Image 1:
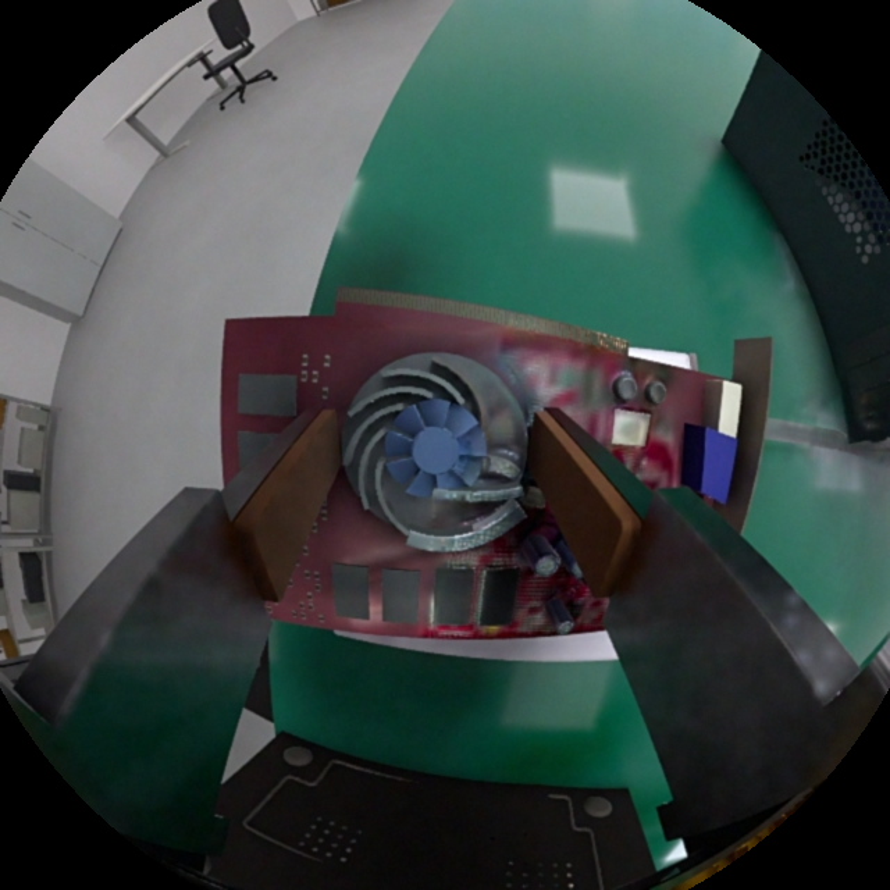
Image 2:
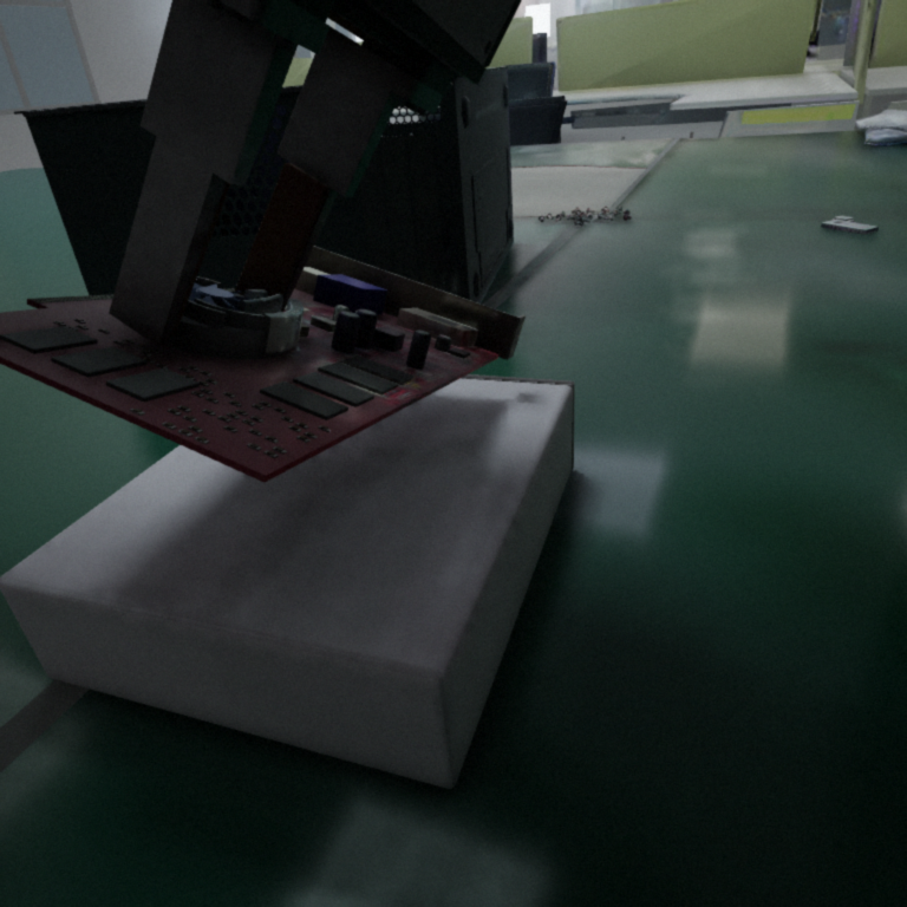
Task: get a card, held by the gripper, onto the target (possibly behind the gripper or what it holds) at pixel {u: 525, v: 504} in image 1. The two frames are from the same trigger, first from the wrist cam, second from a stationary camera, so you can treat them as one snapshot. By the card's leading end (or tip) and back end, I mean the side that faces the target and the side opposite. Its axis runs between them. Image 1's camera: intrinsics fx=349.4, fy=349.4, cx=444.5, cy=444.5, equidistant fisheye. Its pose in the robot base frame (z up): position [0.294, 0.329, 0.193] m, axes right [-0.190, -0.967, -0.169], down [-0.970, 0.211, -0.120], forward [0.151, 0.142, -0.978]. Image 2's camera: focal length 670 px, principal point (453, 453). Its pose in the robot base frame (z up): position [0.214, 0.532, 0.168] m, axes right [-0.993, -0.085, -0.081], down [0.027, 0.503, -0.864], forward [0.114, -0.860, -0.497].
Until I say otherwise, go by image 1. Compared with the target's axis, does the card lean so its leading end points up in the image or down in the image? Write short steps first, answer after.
Leading end at (511, 495)
10 mm back along its center line: (520, 508)
If it were straight, that would be at (512, 496)
The difference has a component of 11.7 px down in the image
At about 3.96 px/mm, that's 11.7 / 3.96 = 3.0 mm
Its back end leans asin(3.0 / 10) = 17° that way, so its leading end points up in the image
=> Up
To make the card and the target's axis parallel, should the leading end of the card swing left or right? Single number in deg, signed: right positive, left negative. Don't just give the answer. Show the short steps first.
Leading end at (511, 495)
10 mm back along its center line: (520, 508)
If it were straight, that would be at (512, 496)
The difference has a component of 8.1 px right
At about 3.96 px/mm, that's 8.1 / 3.96 = 2.0 mm
Its back end leans asin(2.0 / 10) = 12° that way, so its leading end points left
=> 12
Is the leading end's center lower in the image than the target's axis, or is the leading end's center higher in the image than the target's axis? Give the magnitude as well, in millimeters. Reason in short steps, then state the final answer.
Leading end at (511, 495), target at (525, 504)
Gap along the axis ≈ 49.0 mm
Pushed straight on, it lands at (509, 493)
Its miss has a component of 11.6 px up in the image
Scale that way ≈ 2.39 px/mm
Offset = 11.6 / 2.39 = 4.9 mm
=> 4.9 mm higher
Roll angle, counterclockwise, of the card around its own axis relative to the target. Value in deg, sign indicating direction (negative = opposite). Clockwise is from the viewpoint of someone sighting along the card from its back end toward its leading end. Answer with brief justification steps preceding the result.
Across its leading end, its midline runs from (223, 477) to (725, 494)
Matched to the target, that would run from (223, 482) to (726, 490)
So it's rolled about 1° clockwise
=> -1
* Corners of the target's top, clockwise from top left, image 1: (351, 342), (697, 353), (683, 654), (333, 635)
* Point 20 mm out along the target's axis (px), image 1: (529, 507)
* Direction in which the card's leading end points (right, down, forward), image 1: [-0.04, -0.18, 0.98]
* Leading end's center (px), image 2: (290, 342)
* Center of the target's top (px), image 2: (337, 460)
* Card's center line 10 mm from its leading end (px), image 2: (295, 313)
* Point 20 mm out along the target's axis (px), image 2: (327, 412)
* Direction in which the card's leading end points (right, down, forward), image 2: [-0.26, 0.89, 0.38]
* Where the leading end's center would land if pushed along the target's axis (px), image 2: (317, 469)
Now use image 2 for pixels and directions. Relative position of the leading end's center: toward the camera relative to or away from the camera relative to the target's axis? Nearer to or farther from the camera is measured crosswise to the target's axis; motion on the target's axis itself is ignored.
Toward
